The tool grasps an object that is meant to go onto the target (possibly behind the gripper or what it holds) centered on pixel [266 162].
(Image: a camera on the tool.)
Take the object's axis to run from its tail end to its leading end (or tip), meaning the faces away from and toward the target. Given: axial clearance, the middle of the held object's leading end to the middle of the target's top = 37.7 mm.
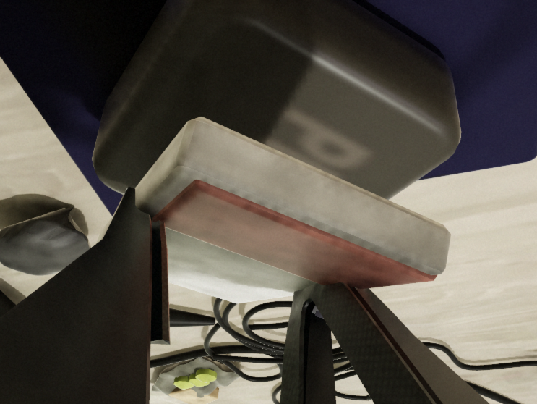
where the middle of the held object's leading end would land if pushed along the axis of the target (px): [255, 103]
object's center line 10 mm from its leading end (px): [229, 268]
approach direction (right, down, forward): [0.06, -0.82, 0.57]
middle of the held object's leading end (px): [241, 226]
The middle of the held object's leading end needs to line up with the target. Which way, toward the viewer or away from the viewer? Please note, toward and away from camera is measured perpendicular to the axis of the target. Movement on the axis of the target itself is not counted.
away
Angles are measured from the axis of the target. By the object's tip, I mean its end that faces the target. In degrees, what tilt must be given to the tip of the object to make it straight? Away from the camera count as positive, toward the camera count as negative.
+17°
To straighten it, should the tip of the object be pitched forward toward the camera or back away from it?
The tip should be pitched back away from the camera.
